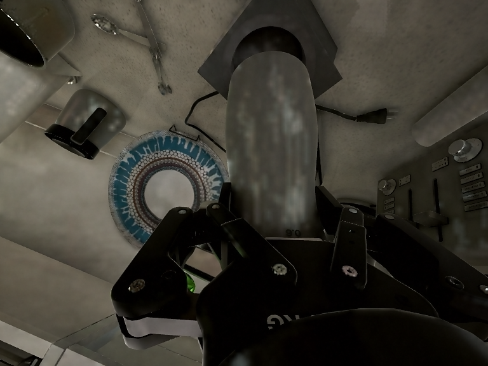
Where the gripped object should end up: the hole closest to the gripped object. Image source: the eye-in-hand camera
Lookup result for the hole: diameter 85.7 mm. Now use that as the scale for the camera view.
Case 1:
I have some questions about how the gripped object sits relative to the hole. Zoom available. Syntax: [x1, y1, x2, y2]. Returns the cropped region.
[90, 20, 380, 310]
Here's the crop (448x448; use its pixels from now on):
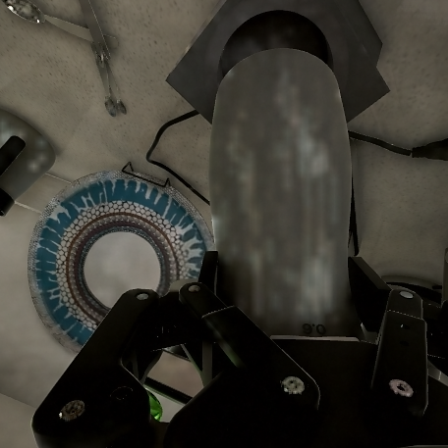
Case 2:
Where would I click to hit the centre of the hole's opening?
(274, 82)
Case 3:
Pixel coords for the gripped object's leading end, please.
(275, 102)
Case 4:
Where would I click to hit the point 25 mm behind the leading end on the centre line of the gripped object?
(276, 132)
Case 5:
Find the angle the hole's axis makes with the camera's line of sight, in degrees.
19
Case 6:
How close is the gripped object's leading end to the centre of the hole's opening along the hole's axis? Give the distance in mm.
36.4 mm
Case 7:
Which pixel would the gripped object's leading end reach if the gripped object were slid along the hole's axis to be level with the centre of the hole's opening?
(274, 82)
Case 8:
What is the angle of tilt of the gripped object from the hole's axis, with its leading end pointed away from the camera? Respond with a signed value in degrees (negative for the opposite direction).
-23
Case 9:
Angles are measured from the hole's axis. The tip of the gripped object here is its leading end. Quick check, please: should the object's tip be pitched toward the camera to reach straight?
No
